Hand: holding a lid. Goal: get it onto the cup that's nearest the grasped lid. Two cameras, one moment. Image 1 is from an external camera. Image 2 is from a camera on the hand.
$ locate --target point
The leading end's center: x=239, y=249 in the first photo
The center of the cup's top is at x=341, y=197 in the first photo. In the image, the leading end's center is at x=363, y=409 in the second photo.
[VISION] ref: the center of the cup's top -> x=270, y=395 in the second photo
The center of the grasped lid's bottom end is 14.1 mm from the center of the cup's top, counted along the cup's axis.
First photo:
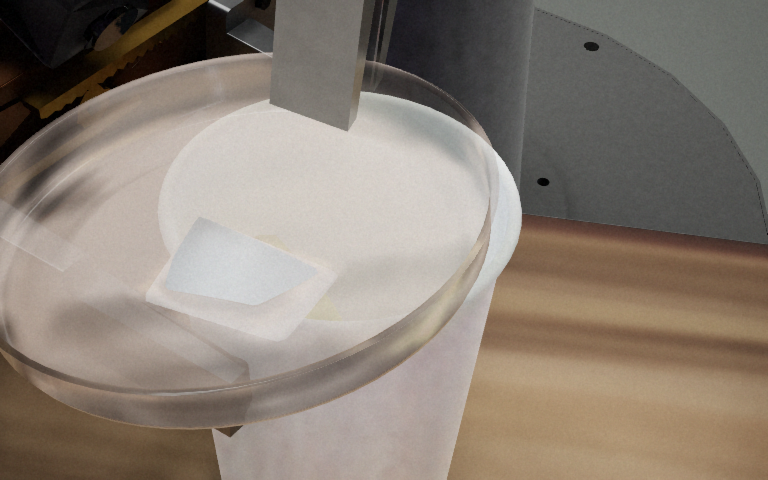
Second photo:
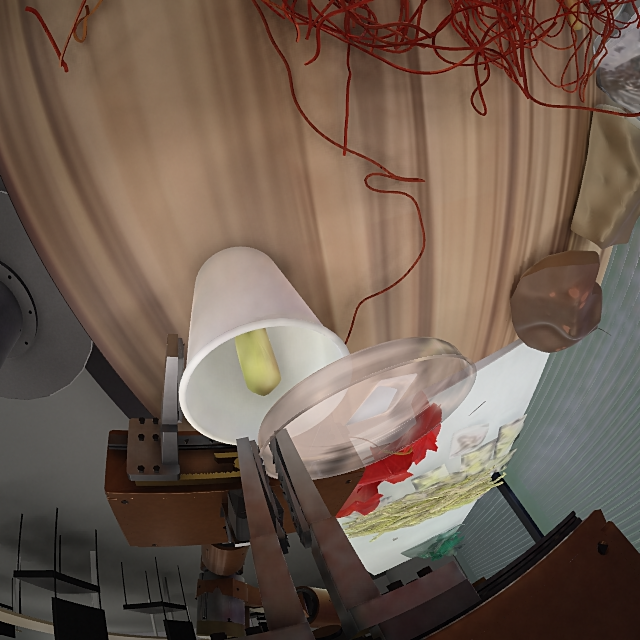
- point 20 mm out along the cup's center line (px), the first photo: x=343, y=116
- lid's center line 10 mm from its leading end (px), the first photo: x=228, y=204
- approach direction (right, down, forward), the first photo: [-0.04, 0.73, 0.68]
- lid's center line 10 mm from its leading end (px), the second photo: x=373, y=430
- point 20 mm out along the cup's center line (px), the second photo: x=283, y=435
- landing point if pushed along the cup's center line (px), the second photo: x=350, y=385
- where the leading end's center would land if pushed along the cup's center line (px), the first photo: x=241, y=306
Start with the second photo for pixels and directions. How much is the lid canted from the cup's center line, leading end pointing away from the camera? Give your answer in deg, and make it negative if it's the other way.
-9
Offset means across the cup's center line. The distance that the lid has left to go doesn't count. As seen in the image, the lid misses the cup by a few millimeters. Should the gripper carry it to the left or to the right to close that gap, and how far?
To the left, 32 mm
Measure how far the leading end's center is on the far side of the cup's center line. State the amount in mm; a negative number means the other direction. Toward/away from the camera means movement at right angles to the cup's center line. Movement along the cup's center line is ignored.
15
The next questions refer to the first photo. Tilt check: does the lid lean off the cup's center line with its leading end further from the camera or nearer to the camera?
nearer
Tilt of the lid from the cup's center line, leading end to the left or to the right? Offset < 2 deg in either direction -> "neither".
right
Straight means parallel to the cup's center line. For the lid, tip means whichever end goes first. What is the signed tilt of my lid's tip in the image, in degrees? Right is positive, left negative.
9°
